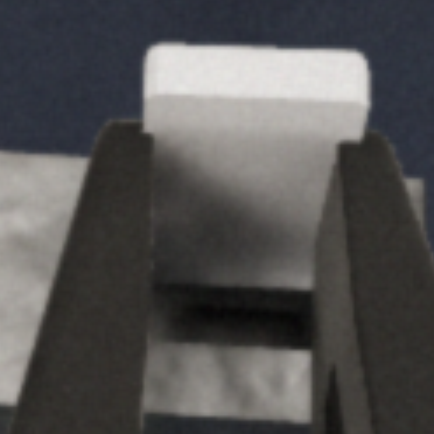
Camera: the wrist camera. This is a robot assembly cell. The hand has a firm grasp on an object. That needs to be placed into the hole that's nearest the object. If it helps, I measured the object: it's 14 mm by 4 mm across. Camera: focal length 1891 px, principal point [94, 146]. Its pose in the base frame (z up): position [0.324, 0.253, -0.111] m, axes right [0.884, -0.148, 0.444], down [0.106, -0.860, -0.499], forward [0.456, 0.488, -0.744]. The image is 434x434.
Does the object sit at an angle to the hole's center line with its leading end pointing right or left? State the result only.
Right

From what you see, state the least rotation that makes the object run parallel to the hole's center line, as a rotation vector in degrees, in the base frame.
[5, 2, 3]

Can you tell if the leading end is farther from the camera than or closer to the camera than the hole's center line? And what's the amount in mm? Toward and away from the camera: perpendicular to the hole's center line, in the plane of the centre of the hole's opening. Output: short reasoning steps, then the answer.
Leading end at [231, 261], hole at [215, 289]
Gap along the axis ≈ 2.1 mm
Pushed straight in, it lands at [228, 271]
Its miss has a component of 21.0 px farther from the camera
Scale that way ≈ 12.27 px/mm
Offset = 21.0 / 12.27 = 1.7 mm
Final answer: 1.7 mm farther

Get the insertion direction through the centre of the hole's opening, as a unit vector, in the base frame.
[0.41, 0.11, -0.90]

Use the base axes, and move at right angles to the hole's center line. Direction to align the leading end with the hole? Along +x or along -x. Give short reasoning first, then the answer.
Move right ≈ -0.5 mm, along [0.83, -0.46, 0.32]
Move farther from the camera ≈ -1.7 mm, along [0.38, 0.88, 0.28]
x: -0.5 × 0.83 + -1.7 × 0.38 = -1.1 mm
Final answer: -x

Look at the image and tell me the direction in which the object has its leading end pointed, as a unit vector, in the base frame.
[0.46, 0.01, -0.89]

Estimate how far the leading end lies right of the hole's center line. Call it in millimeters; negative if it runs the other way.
0.5

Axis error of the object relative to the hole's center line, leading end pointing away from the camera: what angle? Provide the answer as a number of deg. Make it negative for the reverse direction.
-4

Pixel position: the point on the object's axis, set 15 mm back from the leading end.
[244, 168]

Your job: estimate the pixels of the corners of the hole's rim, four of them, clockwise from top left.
[94, 227], [338, 242], [339, 352], [89, 337]

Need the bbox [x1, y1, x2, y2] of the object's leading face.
[137, 234, 324, 289]

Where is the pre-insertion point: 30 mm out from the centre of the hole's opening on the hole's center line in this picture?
[269, 128]

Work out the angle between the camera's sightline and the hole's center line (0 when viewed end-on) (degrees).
20

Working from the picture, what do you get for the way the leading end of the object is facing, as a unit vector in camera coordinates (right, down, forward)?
[0.00, 0.48, 0.88]

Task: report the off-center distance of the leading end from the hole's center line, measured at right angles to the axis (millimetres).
1.8
